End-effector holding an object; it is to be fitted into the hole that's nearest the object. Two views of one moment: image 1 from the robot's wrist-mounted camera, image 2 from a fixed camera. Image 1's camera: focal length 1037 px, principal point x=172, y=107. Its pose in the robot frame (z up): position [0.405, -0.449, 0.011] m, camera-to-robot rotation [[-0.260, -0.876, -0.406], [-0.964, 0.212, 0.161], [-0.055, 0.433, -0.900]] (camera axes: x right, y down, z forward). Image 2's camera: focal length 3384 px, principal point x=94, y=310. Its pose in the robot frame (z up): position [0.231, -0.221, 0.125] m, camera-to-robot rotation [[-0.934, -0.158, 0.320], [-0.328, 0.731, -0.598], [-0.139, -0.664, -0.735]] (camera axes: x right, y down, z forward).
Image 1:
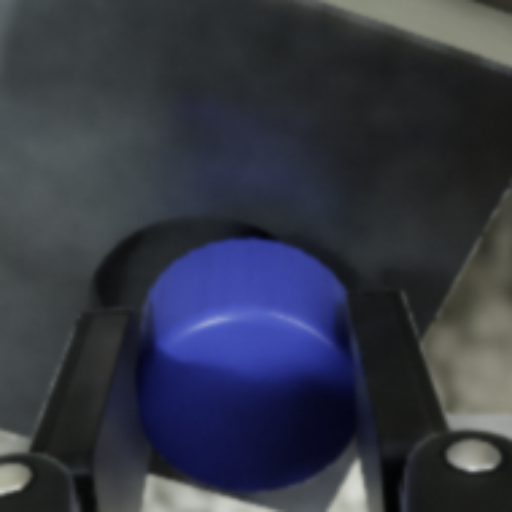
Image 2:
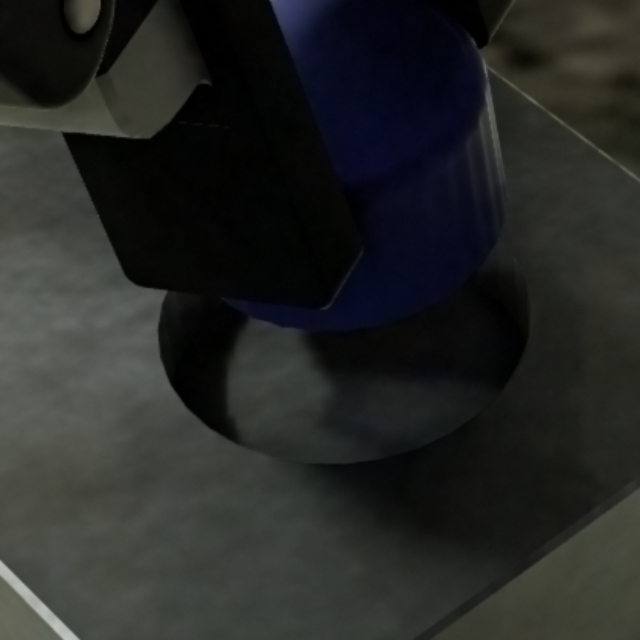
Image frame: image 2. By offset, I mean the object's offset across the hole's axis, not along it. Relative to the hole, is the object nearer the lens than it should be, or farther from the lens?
Farther

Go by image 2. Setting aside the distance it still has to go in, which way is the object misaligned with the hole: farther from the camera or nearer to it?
Farther

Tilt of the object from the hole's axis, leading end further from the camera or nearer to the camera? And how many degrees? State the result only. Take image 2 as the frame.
1.0° nearer

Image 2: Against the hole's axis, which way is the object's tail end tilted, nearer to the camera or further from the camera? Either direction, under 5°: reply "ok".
ok

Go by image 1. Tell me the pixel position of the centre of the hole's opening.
x=203, y=316

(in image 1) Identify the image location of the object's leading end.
x=247, y=331

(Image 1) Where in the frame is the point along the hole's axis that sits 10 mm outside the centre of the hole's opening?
x=201, y=359

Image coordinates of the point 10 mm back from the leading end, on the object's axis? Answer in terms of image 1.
x=248, y=376

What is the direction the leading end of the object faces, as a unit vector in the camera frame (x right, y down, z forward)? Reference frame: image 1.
[0.06, -0.40, 0.92]

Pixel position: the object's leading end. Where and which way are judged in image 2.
x=345, y=210

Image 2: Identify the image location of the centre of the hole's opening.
x=342, y=318

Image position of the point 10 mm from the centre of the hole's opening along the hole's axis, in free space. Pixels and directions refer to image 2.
x=333, y=248

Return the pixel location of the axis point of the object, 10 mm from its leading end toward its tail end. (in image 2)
x=331, y=136

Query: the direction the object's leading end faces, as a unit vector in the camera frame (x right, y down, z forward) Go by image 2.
[0.18, 0.67, 0.72]

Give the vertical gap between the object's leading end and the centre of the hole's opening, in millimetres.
7

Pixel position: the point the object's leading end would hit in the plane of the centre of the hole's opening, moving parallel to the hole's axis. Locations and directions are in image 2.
x=351, y=262

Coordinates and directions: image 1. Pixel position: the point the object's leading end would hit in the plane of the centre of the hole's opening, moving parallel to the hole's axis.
x=247, y=301

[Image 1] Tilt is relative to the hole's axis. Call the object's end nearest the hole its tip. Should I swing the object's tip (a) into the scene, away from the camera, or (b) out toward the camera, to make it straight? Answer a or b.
b
